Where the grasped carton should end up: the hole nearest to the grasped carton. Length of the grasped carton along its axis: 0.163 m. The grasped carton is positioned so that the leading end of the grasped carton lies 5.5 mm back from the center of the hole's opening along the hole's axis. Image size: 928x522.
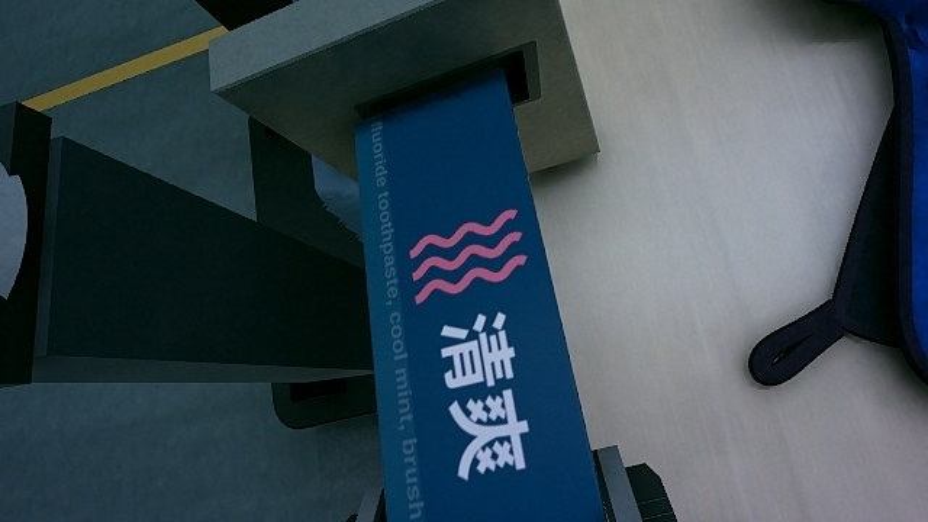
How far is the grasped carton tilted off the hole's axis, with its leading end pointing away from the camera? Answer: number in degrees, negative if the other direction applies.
10

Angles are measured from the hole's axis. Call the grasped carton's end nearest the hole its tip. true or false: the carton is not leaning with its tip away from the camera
false

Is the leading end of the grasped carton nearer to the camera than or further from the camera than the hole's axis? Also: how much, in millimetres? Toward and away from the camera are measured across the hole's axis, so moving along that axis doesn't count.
further, 1.9 mm

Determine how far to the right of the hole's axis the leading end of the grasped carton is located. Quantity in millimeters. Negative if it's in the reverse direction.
-6.1

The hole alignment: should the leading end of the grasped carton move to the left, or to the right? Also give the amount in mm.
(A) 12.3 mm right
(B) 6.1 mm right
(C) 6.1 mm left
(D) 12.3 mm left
B

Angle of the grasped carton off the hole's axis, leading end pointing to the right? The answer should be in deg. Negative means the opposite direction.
1

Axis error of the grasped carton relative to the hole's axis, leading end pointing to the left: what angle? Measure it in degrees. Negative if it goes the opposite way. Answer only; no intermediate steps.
-1
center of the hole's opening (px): [450, 101]
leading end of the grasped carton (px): [435, 122]
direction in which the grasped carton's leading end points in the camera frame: [-0.13, -0.90, 0.41]
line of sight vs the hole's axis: 59°
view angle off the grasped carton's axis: 51°
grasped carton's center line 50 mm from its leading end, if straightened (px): [460, 263]
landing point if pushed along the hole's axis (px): [433, 108]
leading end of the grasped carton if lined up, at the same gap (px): [453, 116]
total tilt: 10°
